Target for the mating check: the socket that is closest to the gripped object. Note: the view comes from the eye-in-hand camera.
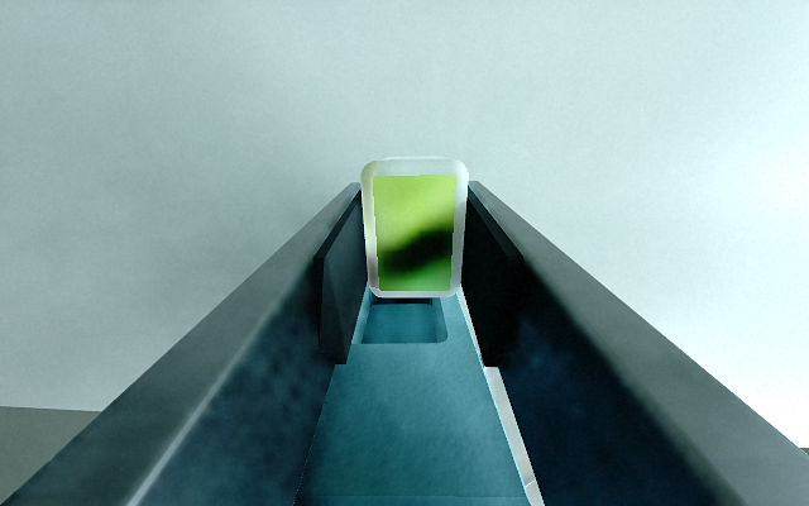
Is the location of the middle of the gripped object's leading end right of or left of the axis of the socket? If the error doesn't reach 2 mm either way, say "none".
Right

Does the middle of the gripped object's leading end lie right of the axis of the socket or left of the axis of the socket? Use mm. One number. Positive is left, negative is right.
-7.4

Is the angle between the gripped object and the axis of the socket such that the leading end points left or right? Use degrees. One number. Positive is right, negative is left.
0

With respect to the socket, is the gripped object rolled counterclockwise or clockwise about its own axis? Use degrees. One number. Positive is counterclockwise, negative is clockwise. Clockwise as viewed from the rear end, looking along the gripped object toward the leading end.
-1

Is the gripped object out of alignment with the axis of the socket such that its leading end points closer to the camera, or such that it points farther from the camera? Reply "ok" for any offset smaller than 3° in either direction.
ok

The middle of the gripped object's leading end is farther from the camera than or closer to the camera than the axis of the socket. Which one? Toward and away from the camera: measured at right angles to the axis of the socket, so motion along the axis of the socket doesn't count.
Farther

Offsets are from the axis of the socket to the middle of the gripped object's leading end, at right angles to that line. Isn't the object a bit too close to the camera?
No

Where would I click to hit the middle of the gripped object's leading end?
(413, 264)

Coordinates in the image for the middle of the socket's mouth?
(397, 292)

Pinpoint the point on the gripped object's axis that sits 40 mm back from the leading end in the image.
(413, 167)

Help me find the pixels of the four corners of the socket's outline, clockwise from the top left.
(367, 263), (432, 262), (449, 343), (336, 343)

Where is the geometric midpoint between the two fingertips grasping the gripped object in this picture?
(413, 222)

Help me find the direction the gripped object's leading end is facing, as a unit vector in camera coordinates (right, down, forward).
[0.02, 0.93, 0.37]

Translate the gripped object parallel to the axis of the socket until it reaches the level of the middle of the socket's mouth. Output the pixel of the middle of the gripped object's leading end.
(414, 285)

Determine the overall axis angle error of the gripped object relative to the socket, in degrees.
1°
